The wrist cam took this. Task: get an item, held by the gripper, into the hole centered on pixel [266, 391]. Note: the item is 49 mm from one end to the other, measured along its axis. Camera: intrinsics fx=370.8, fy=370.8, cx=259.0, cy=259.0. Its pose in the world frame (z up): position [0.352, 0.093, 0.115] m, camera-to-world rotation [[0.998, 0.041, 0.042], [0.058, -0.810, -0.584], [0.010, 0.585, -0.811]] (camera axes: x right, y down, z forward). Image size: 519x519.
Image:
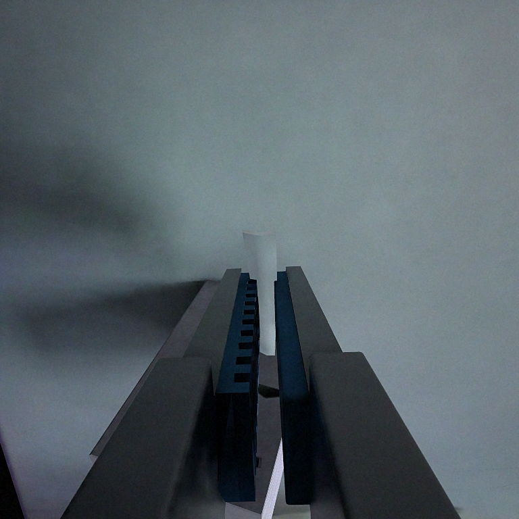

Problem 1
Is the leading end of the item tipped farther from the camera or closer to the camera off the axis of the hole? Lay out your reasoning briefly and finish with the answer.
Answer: If it were straight, the item would be seen about 40° from end-on
It's seen about 28° from end-on
Its tail end leans 40 - 28 = 12° closer to the camera, so its leading end points farther from the camera
Answer: Farther

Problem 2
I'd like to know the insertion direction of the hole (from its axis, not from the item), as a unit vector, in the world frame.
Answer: [0.04, -1.00, 0.00]

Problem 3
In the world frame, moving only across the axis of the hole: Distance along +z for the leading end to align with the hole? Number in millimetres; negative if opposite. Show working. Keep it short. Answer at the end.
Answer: Move right ≈ 0.4 mm, along [1.00, 0.04, 0.07]
Move farther from the camera ≈ -7.6 mm, along [0.07, 0.00, -1.00]
z: 0.4 × 0.07 + -7.6 × -1.0 = 7.6 mm
Answer: +7.6

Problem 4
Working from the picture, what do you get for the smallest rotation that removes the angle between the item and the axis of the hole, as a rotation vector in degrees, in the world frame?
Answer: [-12, 0, -4]

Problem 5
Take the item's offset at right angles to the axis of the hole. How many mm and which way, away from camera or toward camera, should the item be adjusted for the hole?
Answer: 7.6 mm toward the camera.

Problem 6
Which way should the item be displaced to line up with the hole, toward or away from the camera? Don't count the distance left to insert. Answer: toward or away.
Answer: toward
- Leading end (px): [266, 353]
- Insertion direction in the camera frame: [-0.02, 0.81, 0.58]
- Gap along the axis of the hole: 7.7 mm
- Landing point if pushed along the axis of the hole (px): [265, 369]
